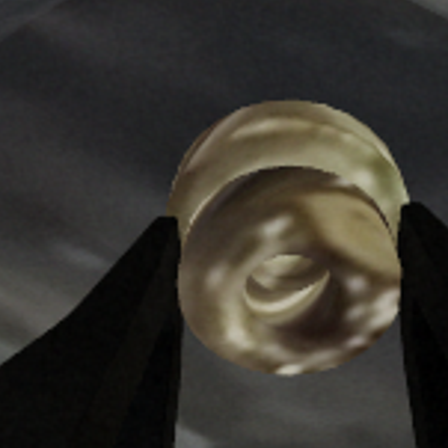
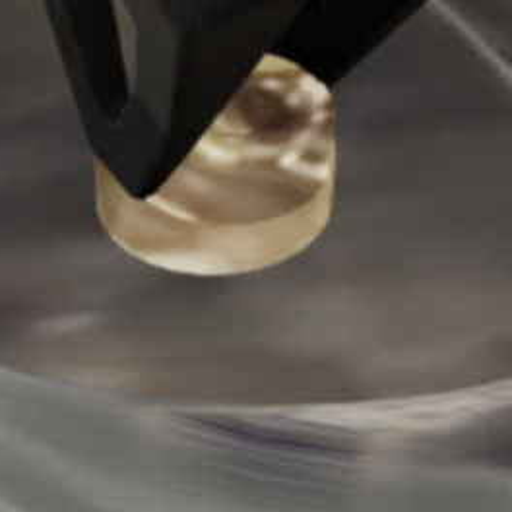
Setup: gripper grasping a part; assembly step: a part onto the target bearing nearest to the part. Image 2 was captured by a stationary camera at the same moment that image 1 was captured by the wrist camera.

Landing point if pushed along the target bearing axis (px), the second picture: (227,161)
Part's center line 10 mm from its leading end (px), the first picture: (290,293)
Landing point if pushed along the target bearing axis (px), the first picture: (288,256)
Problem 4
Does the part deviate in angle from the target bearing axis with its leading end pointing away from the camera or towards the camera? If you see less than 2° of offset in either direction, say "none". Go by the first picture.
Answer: none
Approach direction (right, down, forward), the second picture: [0.08, 0.71, 0.70]
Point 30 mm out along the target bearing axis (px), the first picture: (291,356)
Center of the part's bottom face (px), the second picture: (227,159)
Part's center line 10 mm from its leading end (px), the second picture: (228,109)
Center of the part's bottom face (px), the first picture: (288,257)
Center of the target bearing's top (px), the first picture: (288,237)
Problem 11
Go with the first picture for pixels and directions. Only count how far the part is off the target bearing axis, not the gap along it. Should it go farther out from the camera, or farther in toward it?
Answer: Farther in toward the camera, 3.7 mm.
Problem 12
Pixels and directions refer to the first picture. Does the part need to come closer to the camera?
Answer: Yes.
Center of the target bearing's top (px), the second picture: (213,150)
